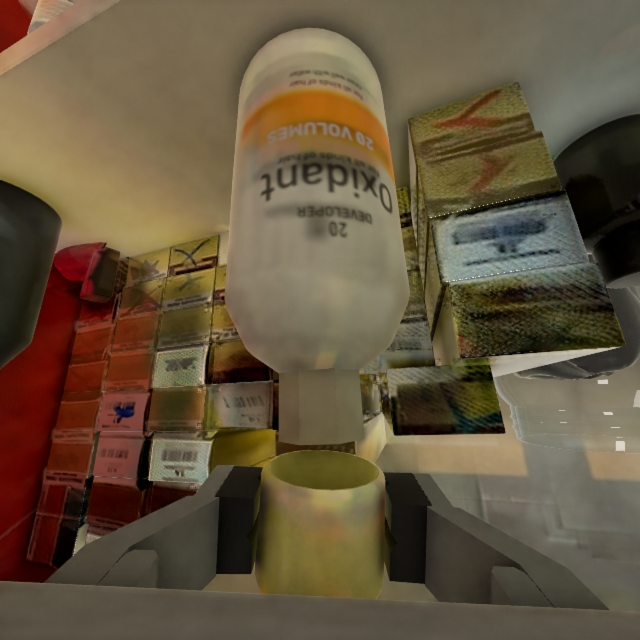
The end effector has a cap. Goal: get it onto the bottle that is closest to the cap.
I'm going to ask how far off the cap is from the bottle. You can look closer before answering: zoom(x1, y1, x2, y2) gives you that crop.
zoom(200, 390, 420, 610)
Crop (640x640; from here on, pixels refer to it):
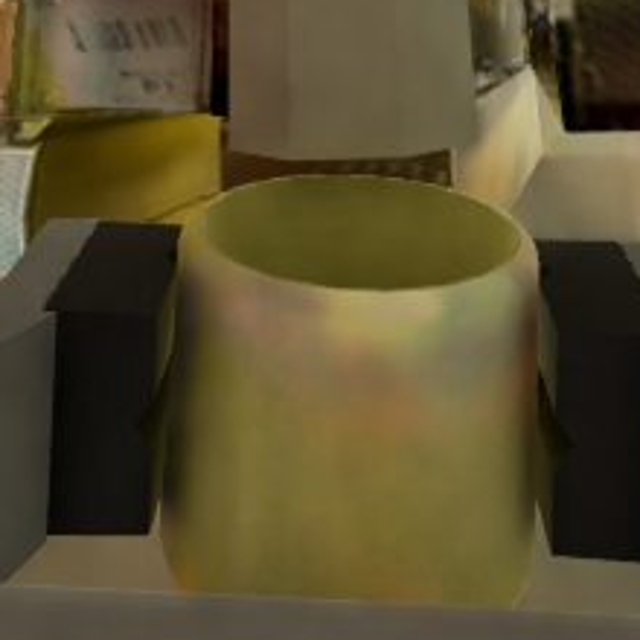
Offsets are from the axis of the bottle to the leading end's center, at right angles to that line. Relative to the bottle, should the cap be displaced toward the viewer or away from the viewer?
Away from the viewer
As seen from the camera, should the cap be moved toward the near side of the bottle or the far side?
far
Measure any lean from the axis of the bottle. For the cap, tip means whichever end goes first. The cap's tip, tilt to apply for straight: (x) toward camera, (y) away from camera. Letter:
y
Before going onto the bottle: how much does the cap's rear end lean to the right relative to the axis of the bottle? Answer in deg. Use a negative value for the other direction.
-5
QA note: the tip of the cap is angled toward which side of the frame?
Right
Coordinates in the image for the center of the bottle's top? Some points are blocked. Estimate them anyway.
(356, 139)
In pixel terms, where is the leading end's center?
(358, 221)
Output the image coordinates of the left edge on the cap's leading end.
(183, 213)
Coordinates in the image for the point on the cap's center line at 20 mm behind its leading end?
(349, 456)
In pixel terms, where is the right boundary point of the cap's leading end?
(534, 229)
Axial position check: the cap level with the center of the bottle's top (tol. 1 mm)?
no
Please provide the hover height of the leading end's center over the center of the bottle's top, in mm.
6 mm
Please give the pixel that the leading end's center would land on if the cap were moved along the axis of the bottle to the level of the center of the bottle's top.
(356, 155)
